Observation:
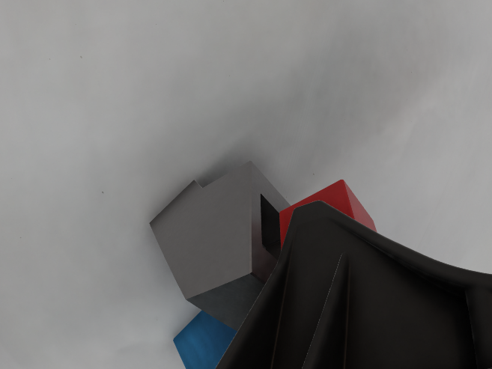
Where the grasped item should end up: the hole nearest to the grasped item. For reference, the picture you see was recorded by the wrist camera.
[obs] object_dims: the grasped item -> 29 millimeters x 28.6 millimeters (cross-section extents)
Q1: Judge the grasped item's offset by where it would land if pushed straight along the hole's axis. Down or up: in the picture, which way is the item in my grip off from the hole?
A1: down
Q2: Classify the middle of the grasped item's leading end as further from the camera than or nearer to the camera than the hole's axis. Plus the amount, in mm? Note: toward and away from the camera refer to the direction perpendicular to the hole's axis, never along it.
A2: 2.0 mm nearer
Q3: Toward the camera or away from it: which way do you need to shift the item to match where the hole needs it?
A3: Away
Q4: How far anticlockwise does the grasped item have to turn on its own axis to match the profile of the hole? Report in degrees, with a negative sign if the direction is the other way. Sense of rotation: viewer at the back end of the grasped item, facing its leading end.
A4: 2
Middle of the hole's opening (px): (281, 238)
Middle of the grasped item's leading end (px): (300, 256)
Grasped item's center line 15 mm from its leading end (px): (332, 241)
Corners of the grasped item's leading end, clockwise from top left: (278, 211), (314, 248), (322, 301), (281, 266)
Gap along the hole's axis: 4.4 mm
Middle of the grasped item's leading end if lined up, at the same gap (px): (290, 233)
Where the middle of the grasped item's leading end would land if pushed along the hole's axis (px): (290, 260)
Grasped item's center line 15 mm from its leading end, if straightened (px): (333, 241)
